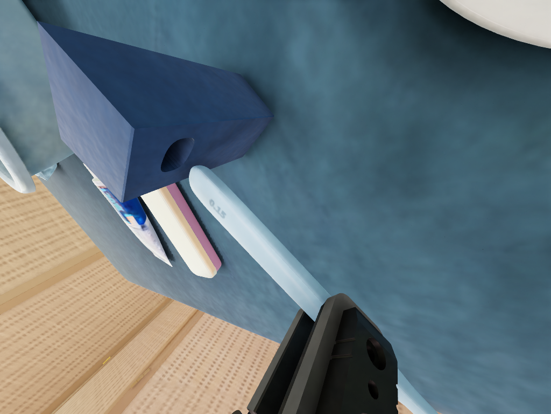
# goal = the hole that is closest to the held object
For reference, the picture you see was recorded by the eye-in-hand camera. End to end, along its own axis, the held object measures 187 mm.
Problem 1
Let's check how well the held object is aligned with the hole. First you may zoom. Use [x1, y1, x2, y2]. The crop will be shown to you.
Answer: [120, 90, 270, 240]
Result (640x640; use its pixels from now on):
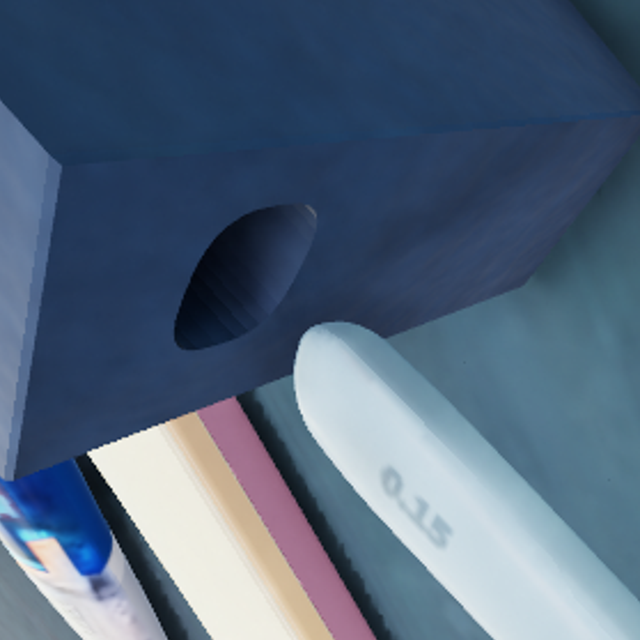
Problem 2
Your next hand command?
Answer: Swing the held object's tail end 13° away from the camera, pivoting on its leading end. Shift the held object 9 mm toward the camera. Then push it straight in.
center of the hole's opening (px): (246, 280)
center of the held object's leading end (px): (306, 341)
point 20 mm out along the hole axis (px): (389, 442)
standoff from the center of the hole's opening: 4 mm
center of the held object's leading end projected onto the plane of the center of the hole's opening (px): (278, 310)
